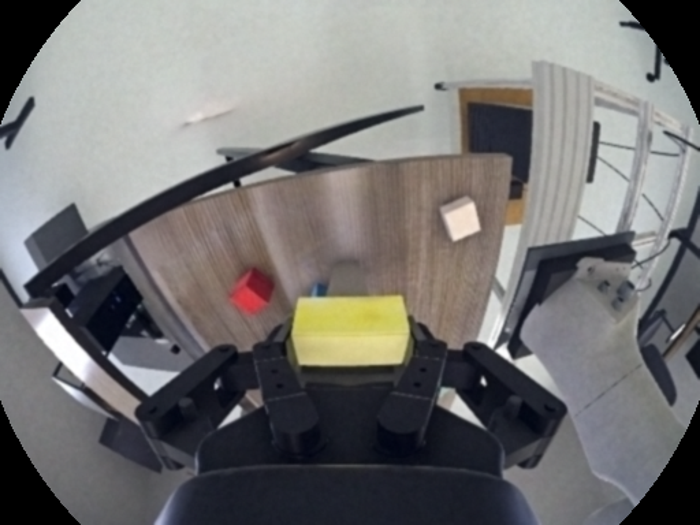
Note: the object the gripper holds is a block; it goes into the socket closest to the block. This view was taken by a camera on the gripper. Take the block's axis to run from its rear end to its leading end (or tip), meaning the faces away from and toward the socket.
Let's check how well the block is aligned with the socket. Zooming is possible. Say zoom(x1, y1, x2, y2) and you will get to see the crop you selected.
zoom(220, 240, 440, 460)
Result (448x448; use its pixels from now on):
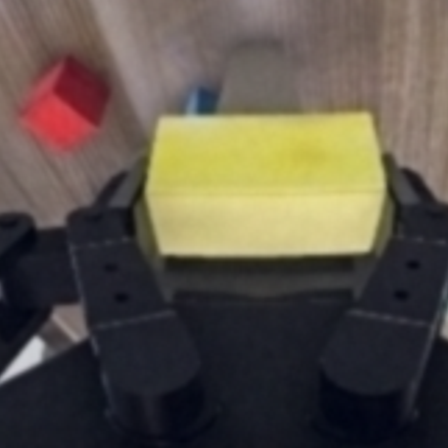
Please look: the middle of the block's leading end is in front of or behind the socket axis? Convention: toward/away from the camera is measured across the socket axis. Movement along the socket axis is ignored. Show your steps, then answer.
Leading end at x=264, y=218, socket at x=259, y=228
Gap along the axis ≈ 10.0 mm
Pushed straight in, it lands at x=264, y=236
Its miss has a component of 8.4 px toward the viewer
Scale that way ≈ 2.58 px/mm
Offset = 8.4 / 2.58 = 3.3 mm
Answer: in front
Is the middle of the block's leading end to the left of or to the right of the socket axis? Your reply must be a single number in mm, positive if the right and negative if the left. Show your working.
Leading end at x=264, y=218, socket at x=259, y=228
Gap along the axis ≈ 10.0 mm
Pushed straight in, it lands at x=264, y=236
Its miss has a component of 5.0 px to the right
Scale that way ≈ 3.18 px/mm
Offset = 5.0 / 3.18 = 1.6 mm
Answer: 1.6
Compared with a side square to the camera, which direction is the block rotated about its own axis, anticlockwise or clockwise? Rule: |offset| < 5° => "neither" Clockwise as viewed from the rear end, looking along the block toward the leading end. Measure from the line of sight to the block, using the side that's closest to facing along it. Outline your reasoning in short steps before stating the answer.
Across its leading end, its midline runs from x=166, y=217 to x=364, y=214
Square to the camera, that would run from x=165, y=219 to x=363, y=212
So it's rolled about 1° clockwise
Answer: neither
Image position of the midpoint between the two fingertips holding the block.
x=265, y=189
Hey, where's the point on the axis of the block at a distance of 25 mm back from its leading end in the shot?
x=262, y=161
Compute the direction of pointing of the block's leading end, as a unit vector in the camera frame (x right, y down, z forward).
[0.02, 0.82, 0.57]
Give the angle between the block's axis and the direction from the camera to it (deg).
37°
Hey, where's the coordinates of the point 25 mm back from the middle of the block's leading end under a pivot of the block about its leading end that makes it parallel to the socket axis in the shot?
x=265, y=162
